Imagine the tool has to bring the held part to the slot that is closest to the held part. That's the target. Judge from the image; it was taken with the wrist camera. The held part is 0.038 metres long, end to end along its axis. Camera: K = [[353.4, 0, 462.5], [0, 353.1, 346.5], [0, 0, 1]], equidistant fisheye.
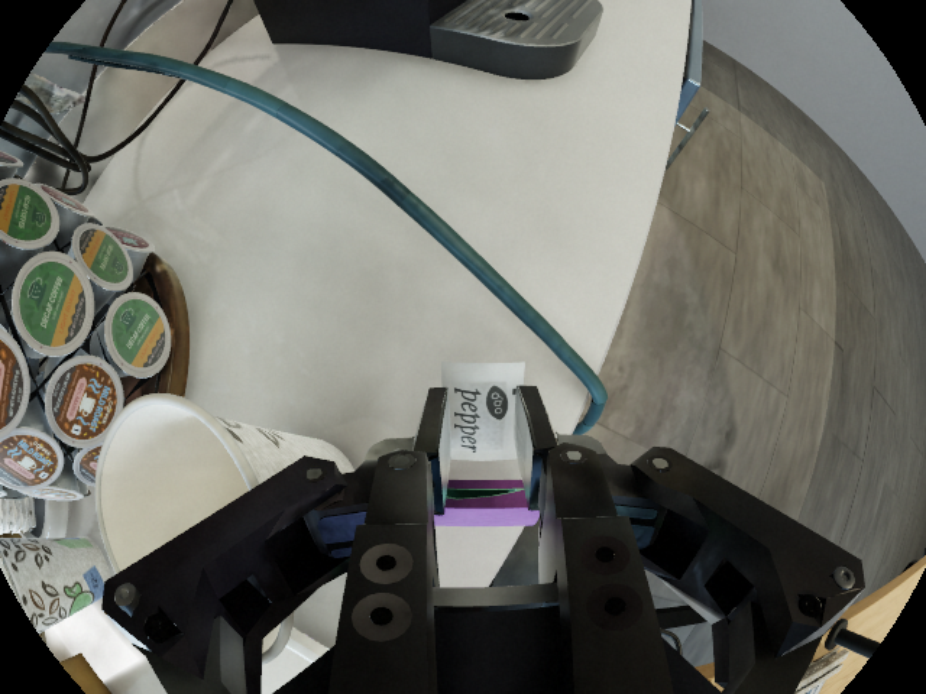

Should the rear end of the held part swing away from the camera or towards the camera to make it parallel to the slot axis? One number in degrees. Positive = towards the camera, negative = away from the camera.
27
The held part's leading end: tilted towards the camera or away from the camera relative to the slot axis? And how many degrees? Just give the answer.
towards, 27 deg
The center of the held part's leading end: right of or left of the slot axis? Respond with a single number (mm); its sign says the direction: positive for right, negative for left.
0.5
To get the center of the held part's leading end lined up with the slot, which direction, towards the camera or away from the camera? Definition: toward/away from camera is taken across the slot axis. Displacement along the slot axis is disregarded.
towards
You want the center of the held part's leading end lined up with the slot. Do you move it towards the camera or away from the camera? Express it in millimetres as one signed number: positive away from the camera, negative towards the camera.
-11.9
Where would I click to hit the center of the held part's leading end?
[480, 459]
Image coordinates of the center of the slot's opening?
[477, 494]
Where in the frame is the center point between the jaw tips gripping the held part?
[482, 413]
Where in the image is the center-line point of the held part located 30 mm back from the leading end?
[482, 385]
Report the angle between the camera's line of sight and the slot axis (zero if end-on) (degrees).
20 deg
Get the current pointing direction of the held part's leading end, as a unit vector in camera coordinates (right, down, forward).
[0.00, 0.95, 0.32]
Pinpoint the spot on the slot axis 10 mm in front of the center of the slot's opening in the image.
[478, 483]
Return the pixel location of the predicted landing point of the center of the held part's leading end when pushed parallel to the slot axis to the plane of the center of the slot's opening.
[480, 464]
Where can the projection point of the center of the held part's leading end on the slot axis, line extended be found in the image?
[478, 490]
